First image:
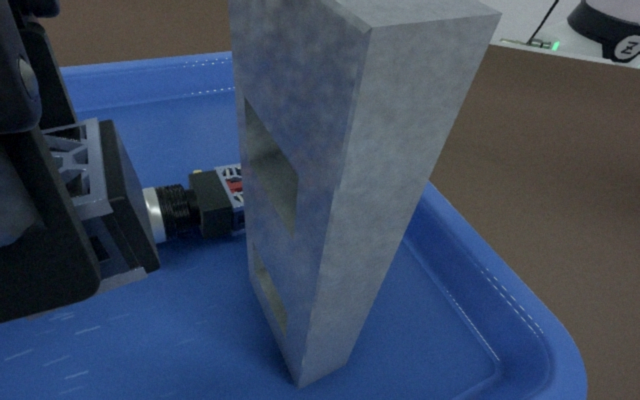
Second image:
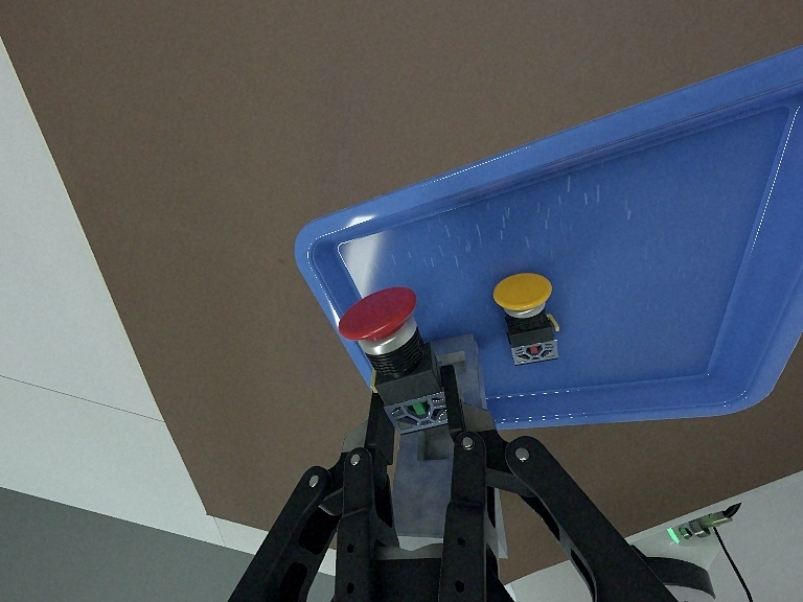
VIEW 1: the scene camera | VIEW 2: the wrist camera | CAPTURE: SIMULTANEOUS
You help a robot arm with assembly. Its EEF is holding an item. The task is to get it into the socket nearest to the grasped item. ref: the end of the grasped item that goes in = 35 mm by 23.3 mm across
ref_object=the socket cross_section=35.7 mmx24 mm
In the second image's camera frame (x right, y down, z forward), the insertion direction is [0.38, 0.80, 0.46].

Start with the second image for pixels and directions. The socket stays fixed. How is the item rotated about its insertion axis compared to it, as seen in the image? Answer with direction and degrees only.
counterclockwise 8 degrees

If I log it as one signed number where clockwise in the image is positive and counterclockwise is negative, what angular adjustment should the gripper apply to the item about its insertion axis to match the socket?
8°

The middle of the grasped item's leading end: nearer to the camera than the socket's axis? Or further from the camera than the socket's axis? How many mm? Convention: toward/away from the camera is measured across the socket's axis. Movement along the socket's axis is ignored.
nearer, 3 mm

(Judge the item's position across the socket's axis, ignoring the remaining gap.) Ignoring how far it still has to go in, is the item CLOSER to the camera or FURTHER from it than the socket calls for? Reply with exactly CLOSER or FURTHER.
CLOSER

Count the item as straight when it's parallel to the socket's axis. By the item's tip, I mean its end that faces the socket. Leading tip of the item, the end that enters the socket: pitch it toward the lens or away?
Away

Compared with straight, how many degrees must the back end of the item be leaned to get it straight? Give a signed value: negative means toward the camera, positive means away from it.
-3°
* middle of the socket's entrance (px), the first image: (268, 167)
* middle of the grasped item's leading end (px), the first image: (135, 189)
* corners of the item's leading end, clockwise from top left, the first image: (112, 117), (141, 185), (162, 270), (126, 196)
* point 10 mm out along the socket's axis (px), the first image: (233, 176)
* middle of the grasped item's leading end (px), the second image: (428, 413)
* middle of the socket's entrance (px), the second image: (443, 440)
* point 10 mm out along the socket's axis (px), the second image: (439, 431)
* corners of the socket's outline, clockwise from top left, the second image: (420, 425), (469, 421), (472, 458), (416, 460)
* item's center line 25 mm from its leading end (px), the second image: (413, 383)
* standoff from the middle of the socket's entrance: 33 mm
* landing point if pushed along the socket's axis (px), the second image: (445, 444)
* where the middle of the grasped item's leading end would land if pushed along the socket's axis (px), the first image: (266, 157)

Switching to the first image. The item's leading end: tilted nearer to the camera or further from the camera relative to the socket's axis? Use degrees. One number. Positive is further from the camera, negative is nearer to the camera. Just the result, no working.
-2

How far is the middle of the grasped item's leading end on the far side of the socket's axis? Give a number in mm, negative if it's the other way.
-1
